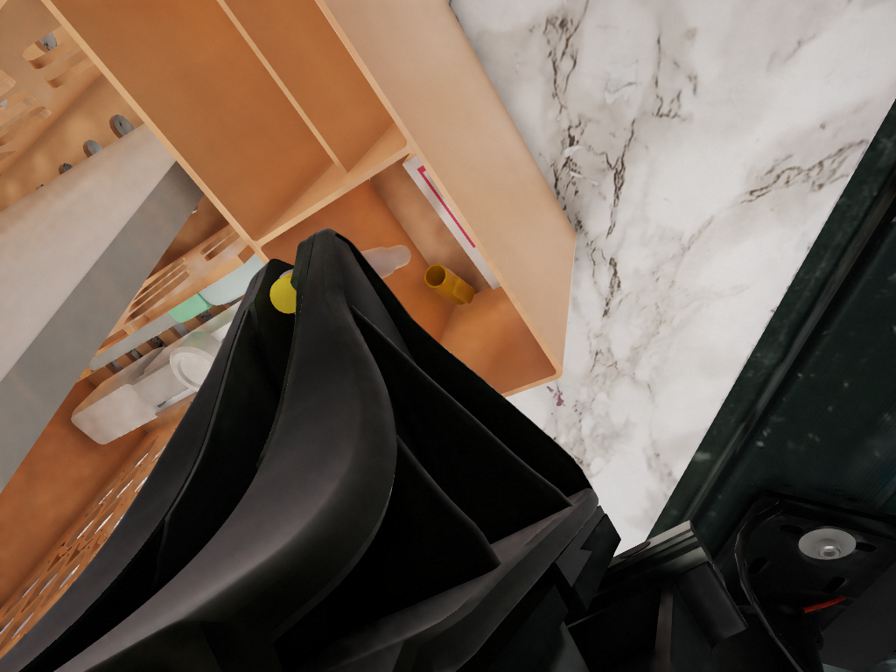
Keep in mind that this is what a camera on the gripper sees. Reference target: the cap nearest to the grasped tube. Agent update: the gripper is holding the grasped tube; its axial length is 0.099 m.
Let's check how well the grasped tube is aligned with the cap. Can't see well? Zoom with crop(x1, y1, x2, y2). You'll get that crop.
crop(330, 180, 470, 320)
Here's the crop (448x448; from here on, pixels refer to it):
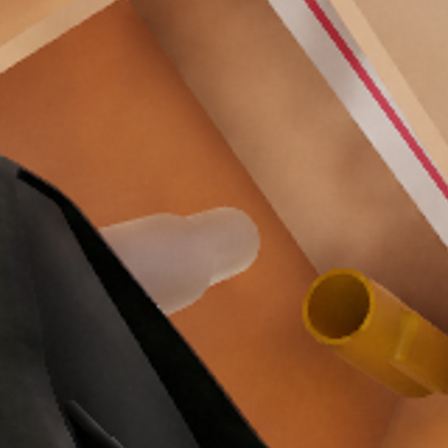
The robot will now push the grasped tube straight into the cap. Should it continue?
No. Tilt the grasped tube's rear end 11° left and 23° up in the image, pivoting on its leading end. Shift the grasped tube 3.2 mm right and 0.9 mm down in the image. Then push it straight in.
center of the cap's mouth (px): [338, 306]
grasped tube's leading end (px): [226, 240]
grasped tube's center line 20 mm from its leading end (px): [181, 256]
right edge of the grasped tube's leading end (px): [259, 236]
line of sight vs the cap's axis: 28°
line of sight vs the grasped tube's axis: 14°
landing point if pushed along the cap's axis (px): [314, 301]
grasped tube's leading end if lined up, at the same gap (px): [252, 245]
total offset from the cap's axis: 3.3 mm
